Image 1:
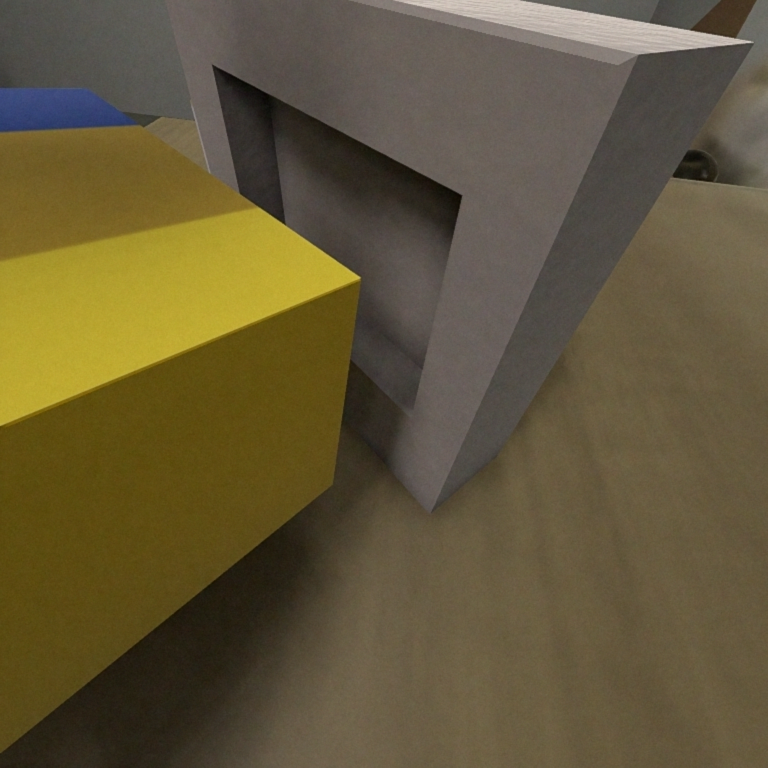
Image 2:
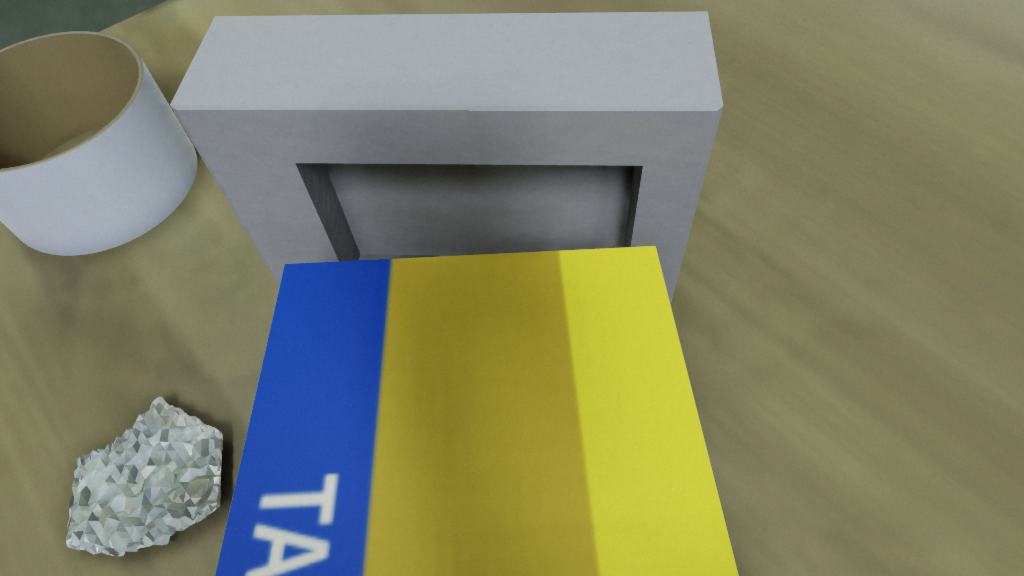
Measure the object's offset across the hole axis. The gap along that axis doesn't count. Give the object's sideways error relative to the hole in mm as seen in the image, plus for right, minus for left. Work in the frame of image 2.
+3.0 mm

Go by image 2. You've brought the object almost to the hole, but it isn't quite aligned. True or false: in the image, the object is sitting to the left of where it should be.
False

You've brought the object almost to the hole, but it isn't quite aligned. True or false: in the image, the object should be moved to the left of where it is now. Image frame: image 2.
True

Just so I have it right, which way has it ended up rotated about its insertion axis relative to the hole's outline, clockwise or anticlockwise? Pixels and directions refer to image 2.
Clockwise

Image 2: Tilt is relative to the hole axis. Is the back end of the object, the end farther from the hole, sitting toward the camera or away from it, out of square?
Toward the camera

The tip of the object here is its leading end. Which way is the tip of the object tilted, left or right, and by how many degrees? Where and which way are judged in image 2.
Left, 6 degrees

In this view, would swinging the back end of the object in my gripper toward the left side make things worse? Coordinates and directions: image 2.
No

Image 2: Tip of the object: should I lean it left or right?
Right.

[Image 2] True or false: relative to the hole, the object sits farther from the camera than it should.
True

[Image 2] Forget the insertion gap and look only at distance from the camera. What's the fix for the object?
Move it toward the camera.
